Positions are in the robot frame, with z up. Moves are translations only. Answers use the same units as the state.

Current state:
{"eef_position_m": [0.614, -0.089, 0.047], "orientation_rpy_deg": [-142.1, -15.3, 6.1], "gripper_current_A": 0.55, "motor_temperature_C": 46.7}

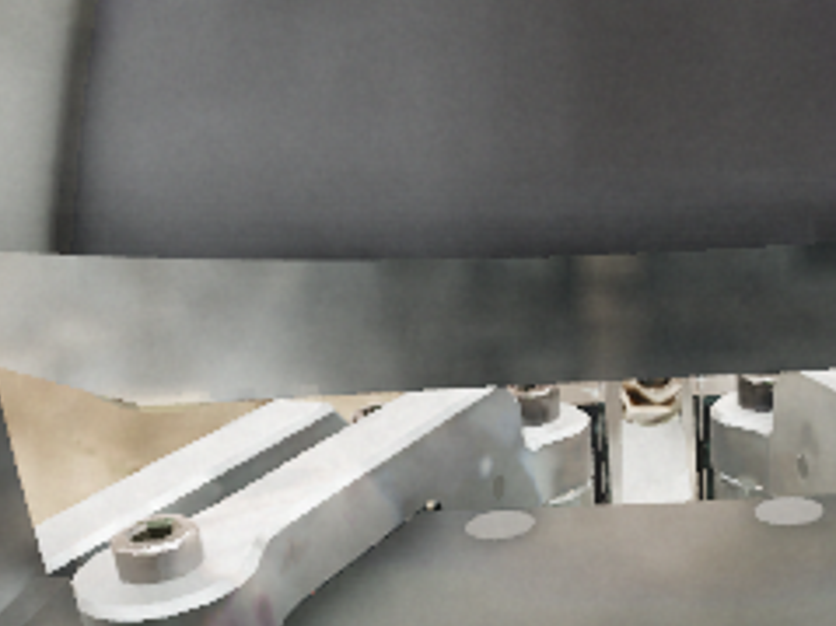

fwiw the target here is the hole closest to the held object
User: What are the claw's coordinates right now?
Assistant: [0.614, -0.089, 0.047]
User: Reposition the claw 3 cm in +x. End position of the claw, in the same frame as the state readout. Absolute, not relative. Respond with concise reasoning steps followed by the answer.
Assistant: Now at [0.614, -0.089, 0.047]
Move by [0.030, 0.000, 0.000]
x: 0.614 + 0.030 = 0.644
y: -0.089 + 0.000 = -0.089
z: 0.047 + 0.000 = 0.047
Answer: [0.644, -0.089, 0.047]
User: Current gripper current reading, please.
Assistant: 0.55 A
